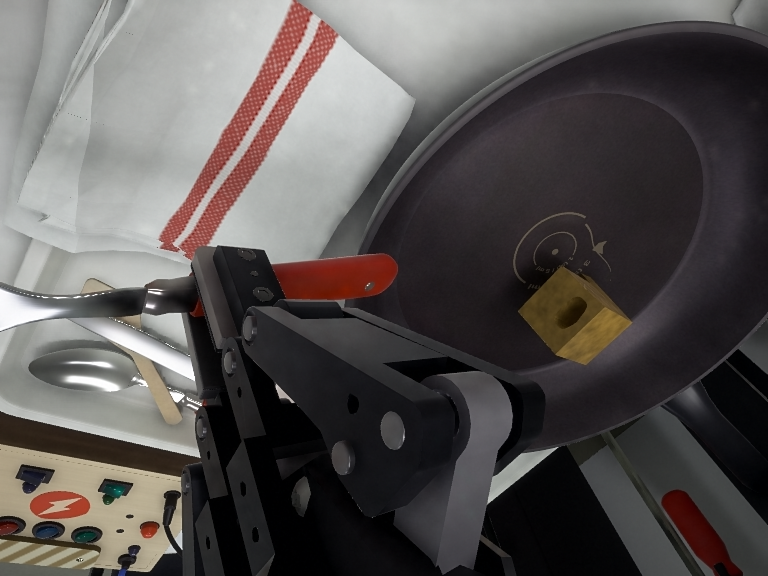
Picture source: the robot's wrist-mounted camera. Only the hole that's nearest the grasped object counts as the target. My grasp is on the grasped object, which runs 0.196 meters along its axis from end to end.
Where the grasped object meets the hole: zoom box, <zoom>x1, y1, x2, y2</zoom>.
<zoom>220, 120, 620, 520</zoom>
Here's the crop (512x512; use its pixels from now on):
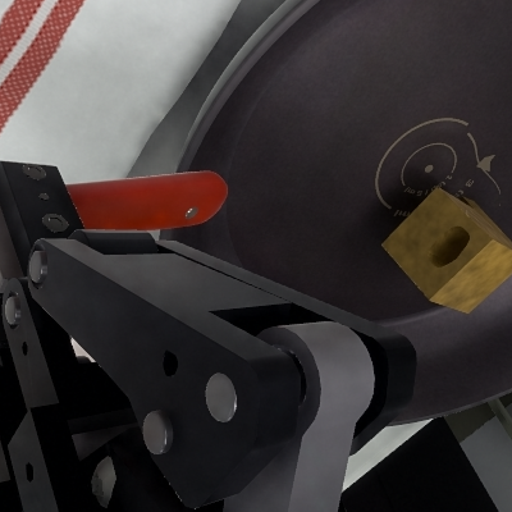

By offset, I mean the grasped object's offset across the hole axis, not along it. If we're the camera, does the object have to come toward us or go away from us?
toward us

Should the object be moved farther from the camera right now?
No

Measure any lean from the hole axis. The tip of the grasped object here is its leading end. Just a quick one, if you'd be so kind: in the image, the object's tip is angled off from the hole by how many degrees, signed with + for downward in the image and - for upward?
-18°

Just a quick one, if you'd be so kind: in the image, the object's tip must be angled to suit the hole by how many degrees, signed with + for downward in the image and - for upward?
+18°

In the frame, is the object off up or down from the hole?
down

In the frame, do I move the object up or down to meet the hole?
up

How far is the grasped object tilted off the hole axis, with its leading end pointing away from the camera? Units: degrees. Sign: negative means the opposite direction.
10

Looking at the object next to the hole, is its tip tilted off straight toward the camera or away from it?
Its tip is tilted off away from the camera.
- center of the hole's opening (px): (448, 247)
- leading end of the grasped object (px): (220, 196)
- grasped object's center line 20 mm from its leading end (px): (176, 201)
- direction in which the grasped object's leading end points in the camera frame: [0.69, -0.10, 0.72]
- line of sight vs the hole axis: 28°
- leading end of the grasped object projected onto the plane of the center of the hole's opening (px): (431, 278)
